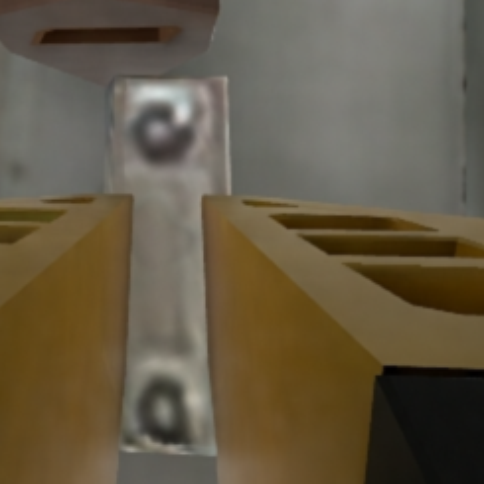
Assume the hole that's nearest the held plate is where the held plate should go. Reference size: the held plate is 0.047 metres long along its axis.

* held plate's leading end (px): (164, 76)
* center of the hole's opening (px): (102, 35)
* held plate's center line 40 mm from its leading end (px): (167, 398)
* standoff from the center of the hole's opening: 5 mm
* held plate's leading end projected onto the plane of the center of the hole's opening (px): (164, 41)
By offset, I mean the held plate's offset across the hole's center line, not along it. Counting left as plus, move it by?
8 mm
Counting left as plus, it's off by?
-8 mm
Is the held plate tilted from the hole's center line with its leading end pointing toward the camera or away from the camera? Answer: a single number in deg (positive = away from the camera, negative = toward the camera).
1
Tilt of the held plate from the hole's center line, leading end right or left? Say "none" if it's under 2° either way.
none
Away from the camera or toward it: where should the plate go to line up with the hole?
Toward it
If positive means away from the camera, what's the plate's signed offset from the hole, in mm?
+3 mm
